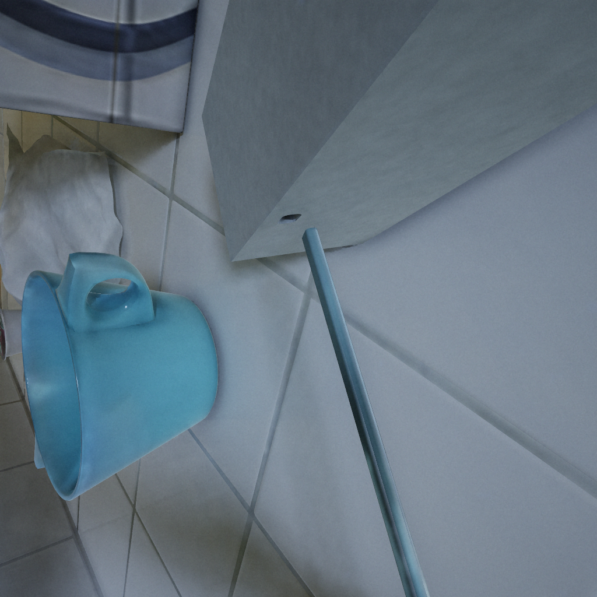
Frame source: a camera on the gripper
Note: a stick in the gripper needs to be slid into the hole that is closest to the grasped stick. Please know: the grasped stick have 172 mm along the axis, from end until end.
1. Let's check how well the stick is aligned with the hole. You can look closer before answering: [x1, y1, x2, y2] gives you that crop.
[230, 170, 460, 400]
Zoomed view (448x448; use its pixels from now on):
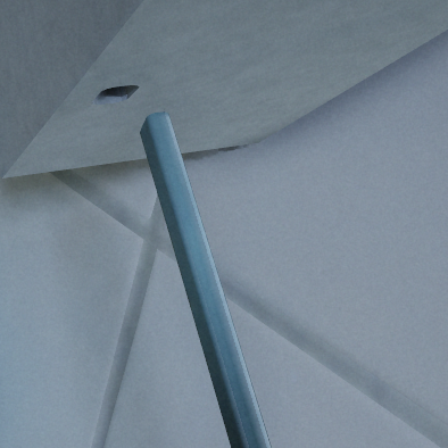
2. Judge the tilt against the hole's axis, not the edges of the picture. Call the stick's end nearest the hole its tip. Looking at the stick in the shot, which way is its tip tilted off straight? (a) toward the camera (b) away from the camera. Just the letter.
b
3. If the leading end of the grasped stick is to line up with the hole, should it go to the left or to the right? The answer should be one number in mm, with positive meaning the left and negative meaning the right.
3.5
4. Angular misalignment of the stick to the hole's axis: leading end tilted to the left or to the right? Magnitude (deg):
4° left
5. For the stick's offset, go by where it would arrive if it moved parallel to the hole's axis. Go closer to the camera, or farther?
Farther.
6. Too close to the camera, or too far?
Too close.
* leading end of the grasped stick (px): (154, 124)
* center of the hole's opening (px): (114, 95)
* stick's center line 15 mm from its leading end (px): (192, 252)
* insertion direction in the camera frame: [-0.20, -0.97, 0.09]
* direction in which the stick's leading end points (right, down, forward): [-0.24, -0.89, 0.38]
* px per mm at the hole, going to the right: 9.2
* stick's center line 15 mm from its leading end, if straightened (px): (184, 263)
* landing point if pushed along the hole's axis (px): (145, 80)
